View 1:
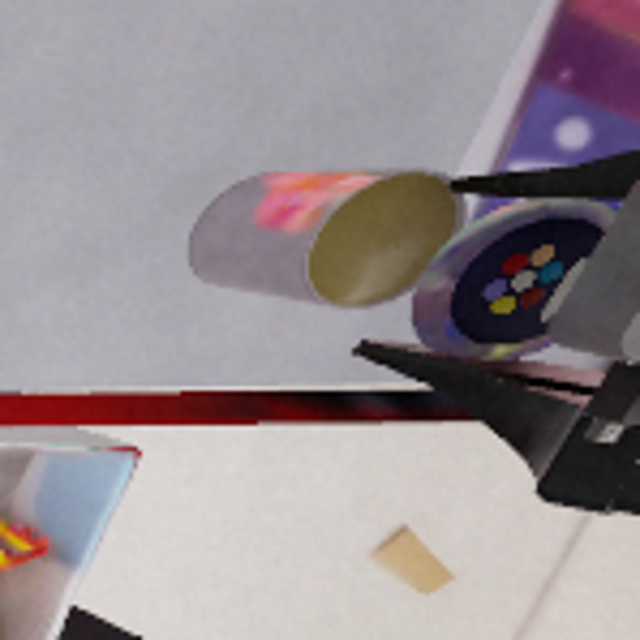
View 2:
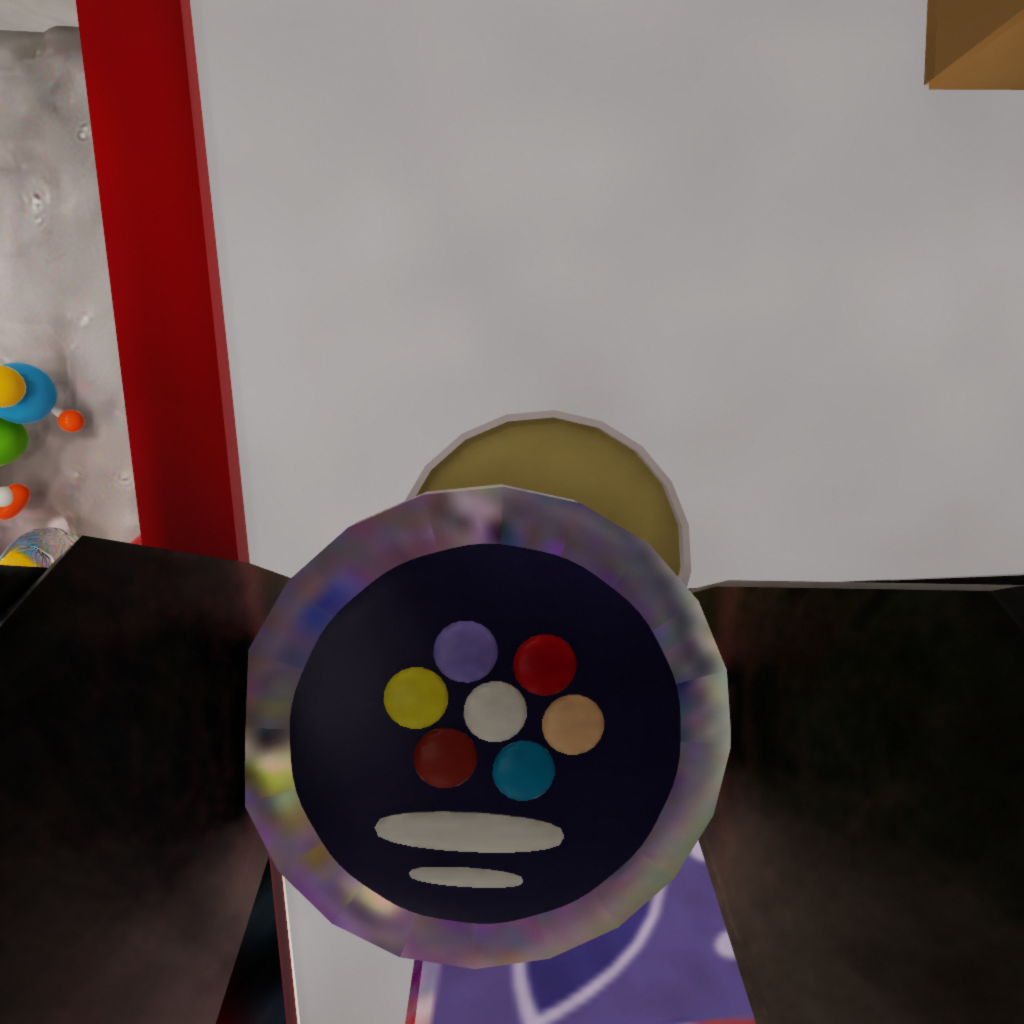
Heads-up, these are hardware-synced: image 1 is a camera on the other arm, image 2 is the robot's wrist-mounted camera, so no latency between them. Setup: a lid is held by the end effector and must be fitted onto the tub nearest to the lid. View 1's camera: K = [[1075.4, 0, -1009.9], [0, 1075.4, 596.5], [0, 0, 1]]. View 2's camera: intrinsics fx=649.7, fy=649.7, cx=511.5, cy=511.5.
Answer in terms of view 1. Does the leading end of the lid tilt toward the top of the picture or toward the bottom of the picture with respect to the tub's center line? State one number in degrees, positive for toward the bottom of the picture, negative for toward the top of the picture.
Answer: 0
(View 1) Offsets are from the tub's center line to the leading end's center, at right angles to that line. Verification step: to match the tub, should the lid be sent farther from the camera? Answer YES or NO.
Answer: NO
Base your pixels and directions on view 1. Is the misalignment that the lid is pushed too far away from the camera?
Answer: Yes
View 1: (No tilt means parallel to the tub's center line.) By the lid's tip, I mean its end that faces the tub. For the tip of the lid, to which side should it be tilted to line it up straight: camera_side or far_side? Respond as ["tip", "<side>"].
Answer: ["tip", "camera_side"]
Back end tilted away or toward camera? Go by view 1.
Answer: toward
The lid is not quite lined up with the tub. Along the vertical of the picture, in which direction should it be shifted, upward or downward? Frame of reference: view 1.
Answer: Upward
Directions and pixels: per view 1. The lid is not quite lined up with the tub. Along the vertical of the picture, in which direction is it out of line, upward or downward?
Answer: Downward
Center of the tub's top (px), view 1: (384, 241)
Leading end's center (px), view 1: (508, 280)
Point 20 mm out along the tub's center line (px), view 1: (456, 246)
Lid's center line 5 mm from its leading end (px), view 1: (528, 282)
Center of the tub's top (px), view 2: (543, 562)
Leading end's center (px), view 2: (487, 715)
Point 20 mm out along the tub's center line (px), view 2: (562, 598)
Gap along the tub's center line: 28.1 mm
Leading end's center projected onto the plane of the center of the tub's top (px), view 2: (483, 631)
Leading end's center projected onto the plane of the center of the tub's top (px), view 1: (404, 270)
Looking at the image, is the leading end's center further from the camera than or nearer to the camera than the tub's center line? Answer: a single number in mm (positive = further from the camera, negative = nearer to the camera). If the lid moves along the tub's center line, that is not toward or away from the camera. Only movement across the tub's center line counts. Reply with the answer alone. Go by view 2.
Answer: +7.9
